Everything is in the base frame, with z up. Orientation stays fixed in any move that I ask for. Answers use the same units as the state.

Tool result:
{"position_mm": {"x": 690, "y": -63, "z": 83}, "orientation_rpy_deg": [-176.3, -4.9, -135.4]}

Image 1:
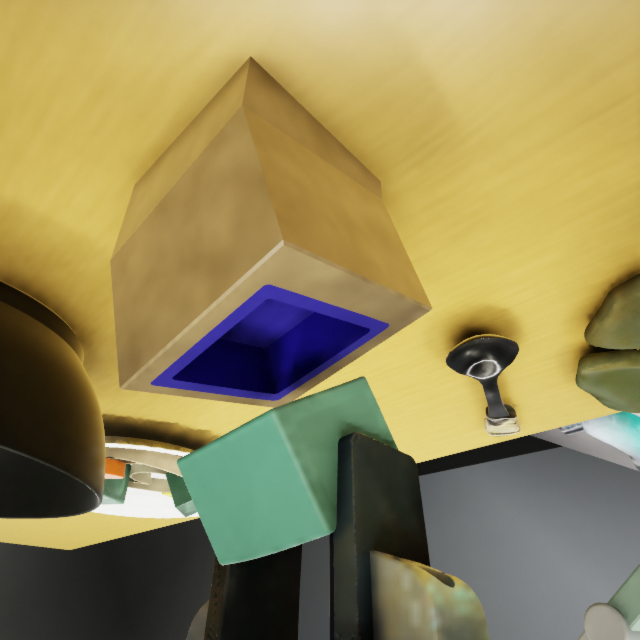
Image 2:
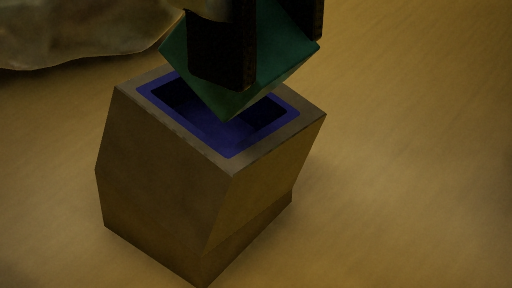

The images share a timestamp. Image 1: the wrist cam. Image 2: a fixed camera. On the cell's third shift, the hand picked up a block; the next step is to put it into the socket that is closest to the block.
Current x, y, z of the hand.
{"x": 690, "y": -63, "z": 83}
